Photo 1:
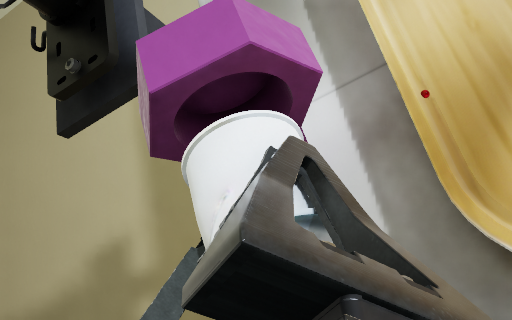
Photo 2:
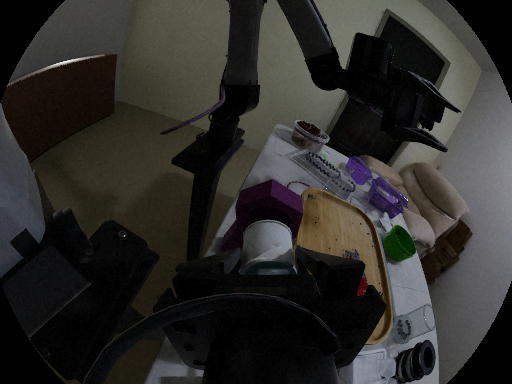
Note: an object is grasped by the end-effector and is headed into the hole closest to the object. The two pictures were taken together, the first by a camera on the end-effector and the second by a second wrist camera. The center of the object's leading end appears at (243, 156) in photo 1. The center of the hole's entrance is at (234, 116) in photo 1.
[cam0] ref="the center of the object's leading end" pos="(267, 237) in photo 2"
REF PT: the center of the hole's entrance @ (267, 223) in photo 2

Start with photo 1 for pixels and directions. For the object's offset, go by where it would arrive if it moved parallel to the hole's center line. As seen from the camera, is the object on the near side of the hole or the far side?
near
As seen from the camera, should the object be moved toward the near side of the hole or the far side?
far
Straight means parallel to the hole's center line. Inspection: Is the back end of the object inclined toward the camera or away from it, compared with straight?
The back end is inclined 8° toward the camera.
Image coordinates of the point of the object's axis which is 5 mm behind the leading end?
(247, 166)
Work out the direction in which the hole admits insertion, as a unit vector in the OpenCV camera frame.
[-0.31, -0.81, 0.50]
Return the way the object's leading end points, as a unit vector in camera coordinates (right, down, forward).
[-0.29, -0.73, 0.61]
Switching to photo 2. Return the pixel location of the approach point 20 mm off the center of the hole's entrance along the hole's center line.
(266, 238)
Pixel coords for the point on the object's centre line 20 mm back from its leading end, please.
(267, 253)
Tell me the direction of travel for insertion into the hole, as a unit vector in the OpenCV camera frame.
[0.14, -0.62, 0.77]
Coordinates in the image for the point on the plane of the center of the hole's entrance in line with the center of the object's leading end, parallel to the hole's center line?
(269, 220)
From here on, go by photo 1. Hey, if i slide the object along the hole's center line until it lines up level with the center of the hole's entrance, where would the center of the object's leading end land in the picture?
(227, 111)
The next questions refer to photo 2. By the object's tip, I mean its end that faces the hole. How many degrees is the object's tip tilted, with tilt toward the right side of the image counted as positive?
-5°
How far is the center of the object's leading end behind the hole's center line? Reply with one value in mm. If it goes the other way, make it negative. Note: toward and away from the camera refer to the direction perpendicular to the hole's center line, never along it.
-5.3
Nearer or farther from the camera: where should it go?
farther
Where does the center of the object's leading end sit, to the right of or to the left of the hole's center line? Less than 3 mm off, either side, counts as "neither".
neither
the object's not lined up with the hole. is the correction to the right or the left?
to the left
